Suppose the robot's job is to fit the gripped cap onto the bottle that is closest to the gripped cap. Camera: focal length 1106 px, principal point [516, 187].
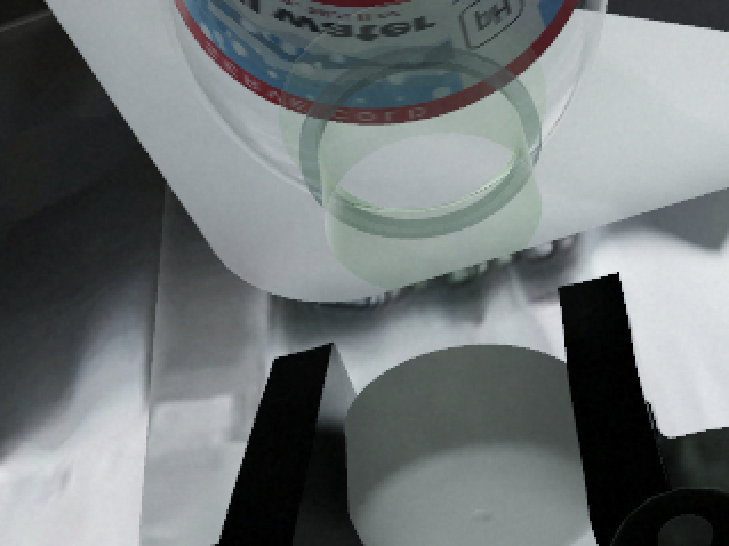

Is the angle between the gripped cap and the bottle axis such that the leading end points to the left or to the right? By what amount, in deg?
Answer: Right, 3°
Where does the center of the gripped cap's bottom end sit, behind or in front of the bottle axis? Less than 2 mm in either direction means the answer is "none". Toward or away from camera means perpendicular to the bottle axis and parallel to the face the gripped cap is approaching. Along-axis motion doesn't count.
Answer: Behind
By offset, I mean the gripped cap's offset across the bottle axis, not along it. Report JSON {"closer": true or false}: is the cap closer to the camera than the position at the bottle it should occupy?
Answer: {"closer": false}
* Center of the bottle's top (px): [423, 153]
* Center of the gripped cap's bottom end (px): [471, 425]
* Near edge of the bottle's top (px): [405, 54]
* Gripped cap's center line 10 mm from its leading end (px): [480, 506]
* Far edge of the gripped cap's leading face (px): [483, 492]
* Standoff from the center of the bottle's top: 27 mm
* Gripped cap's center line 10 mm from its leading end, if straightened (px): [485, 505]
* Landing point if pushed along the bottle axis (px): [439, 251]
